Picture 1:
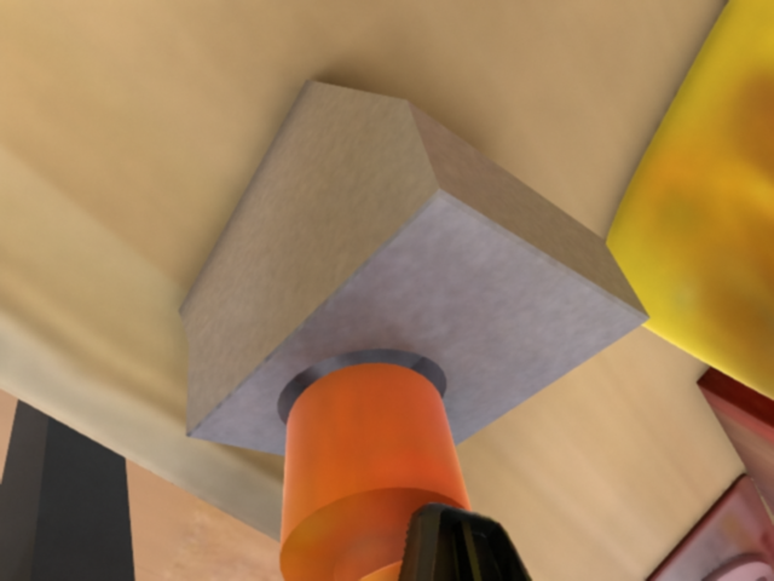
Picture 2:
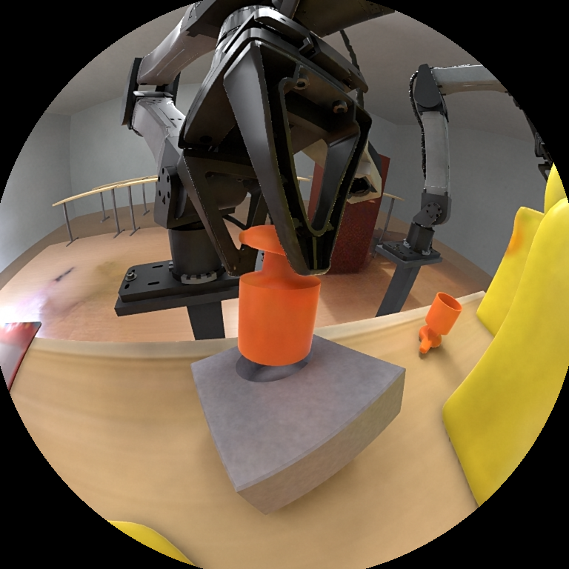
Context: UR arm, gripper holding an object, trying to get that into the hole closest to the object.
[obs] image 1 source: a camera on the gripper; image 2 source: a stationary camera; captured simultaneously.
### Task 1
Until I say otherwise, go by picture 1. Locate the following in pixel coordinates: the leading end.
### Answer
(366, 424)
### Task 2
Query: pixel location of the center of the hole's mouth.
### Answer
(363, 399)
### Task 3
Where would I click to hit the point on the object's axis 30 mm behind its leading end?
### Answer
(389, 553)
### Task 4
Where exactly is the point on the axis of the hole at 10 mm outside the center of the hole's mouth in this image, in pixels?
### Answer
(371, 440)
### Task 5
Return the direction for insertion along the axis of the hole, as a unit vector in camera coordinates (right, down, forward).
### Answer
[-0.18, -0.74, 0.64]
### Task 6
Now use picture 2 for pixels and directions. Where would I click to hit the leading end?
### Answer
(274, 343)
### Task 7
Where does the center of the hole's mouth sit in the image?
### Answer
(273, 357)
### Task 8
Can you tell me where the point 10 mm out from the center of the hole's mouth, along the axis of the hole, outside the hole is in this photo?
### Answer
(268, 339)
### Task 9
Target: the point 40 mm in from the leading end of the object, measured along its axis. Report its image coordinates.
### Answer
(277, 254)
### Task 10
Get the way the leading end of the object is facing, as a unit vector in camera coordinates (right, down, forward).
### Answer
[-0.05, 0.97, 0.26]
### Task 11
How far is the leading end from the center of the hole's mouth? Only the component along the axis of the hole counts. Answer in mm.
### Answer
7.2 mm
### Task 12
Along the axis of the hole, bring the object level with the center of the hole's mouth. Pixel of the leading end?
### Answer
(278, 356)
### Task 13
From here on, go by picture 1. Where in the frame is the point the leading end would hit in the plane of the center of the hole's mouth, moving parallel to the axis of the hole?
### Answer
(361, 394)
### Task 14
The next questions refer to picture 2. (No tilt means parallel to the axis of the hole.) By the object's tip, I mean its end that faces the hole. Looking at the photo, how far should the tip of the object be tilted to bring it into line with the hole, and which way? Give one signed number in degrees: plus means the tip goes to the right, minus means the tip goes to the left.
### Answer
14°
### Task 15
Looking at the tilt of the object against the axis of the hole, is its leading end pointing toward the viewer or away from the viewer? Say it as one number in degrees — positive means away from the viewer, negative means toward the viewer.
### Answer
+6
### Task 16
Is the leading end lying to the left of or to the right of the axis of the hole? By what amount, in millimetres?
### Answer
Right, 2.1 mm
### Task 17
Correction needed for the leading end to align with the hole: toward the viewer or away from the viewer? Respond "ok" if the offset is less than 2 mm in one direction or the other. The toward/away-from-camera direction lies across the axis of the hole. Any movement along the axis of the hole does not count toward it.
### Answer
ok
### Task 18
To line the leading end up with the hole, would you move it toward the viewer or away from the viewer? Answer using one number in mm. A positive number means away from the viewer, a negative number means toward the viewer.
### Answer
+0.6
